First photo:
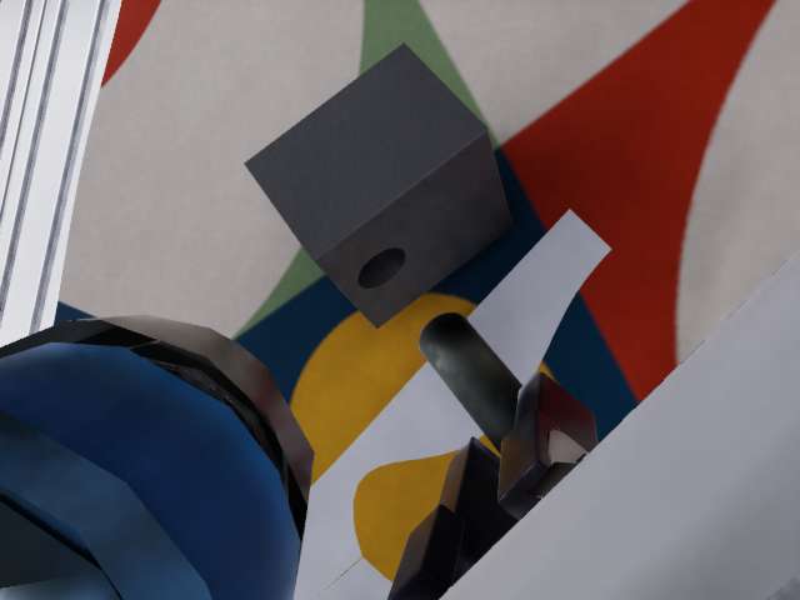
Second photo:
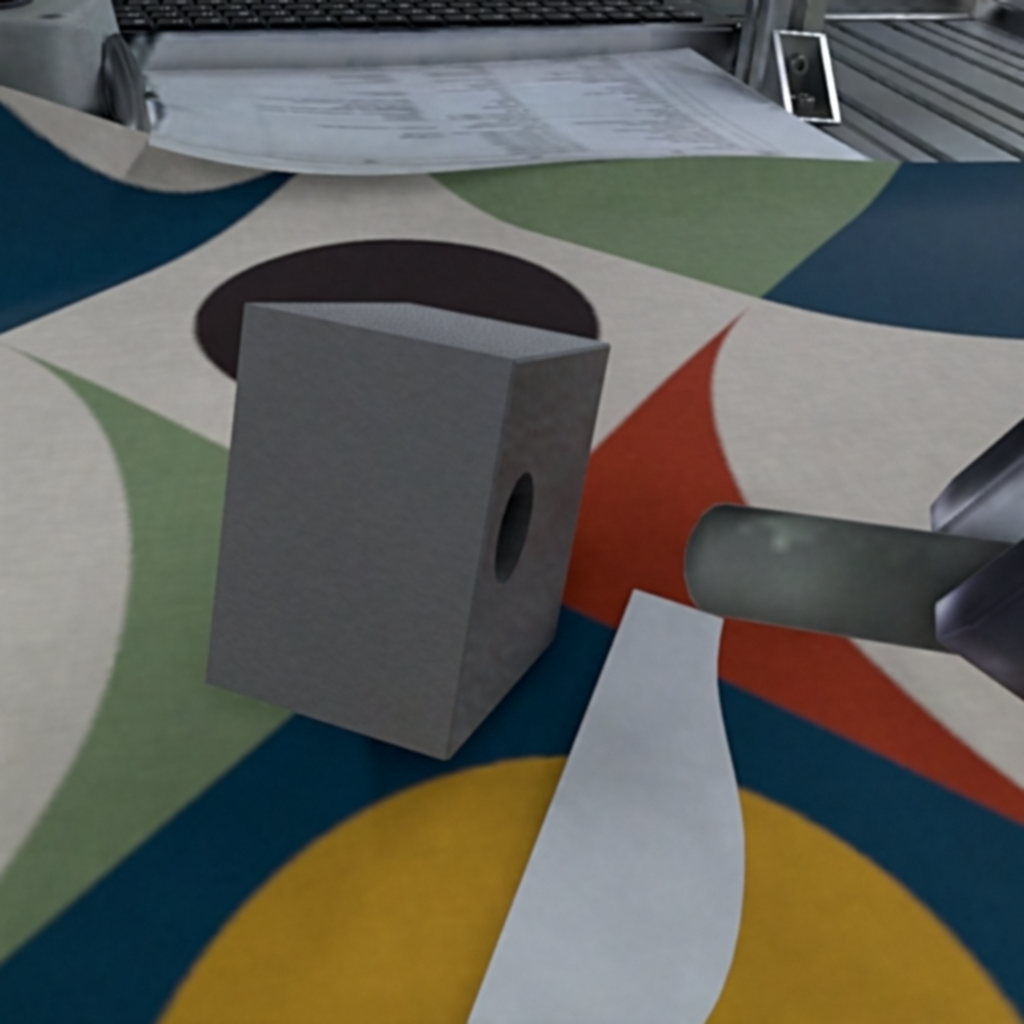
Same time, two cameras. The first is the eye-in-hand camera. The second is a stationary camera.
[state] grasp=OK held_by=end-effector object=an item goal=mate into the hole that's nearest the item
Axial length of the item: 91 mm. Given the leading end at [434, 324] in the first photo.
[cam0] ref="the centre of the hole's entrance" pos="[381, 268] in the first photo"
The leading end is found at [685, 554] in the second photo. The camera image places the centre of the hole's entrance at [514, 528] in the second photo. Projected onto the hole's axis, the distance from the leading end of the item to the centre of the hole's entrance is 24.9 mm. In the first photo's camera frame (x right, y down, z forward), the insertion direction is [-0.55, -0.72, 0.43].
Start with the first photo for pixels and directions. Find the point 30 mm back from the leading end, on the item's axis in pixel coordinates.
[499, 404]

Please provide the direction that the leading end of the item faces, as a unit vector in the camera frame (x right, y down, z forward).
[-0.53, -0.67, 0.52]

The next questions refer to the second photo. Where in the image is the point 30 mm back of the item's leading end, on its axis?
[907, 587]

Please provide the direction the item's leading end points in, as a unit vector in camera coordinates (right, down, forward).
[-0.95, -0.14, 0.26]

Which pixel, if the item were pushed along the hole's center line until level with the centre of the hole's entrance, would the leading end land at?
[521, 513]

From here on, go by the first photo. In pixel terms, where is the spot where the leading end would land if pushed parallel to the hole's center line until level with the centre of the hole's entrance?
[385, 261]

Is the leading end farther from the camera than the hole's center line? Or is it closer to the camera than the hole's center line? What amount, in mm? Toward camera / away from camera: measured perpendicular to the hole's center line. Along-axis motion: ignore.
Closer, 2 mm

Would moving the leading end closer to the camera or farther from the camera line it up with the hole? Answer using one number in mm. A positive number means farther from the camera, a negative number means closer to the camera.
2

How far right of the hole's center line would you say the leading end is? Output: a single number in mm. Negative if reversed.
2

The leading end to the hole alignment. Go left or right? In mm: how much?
Left, 2 mm

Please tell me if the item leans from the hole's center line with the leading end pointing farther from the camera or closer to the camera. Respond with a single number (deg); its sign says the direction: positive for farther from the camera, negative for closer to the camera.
5

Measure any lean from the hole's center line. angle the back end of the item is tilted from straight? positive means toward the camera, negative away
+5°
